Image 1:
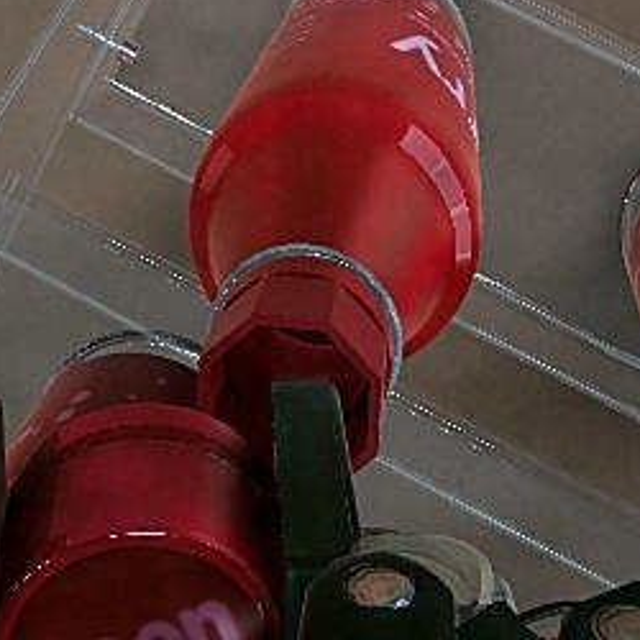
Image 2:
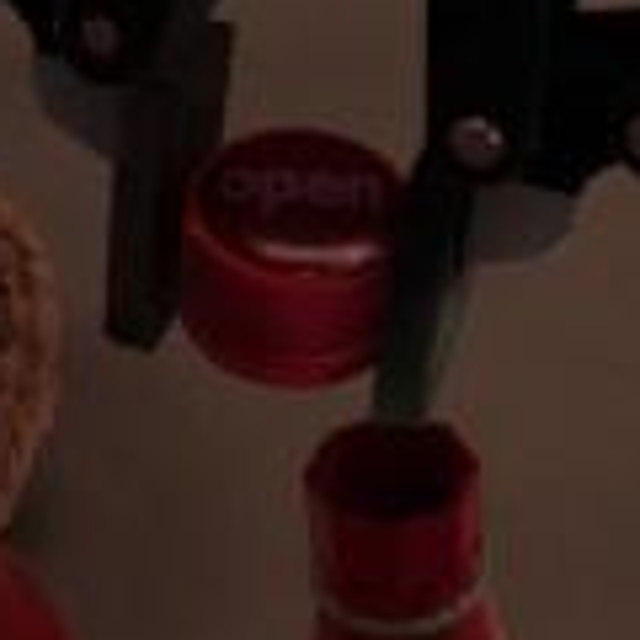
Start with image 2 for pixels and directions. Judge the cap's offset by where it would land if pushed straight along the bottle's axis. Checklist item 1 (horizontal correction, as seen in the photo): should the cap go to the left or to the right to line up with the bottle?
Right
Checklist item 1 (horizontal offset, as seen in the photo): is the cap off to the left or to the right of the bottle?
Left
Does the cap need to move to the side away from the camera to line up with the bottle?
No
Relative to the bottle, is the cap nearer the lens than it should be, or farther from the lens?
Farther
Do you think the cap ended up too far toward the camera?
No
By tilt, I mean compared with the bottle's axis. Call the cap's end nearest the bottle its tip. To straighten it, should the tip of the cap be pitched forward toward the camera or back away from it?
The tip should be pitched forward toward the camera.
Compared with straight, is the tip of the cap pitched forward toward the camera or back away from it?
The tip is pitched back away from the camera.
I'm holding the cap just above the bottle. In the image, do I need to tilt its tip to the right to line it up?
Yes
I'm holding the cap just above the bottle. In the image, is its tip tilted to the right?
No
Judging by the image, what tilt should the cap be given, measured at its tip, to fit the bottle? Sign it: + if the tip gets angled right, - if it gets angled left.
7°
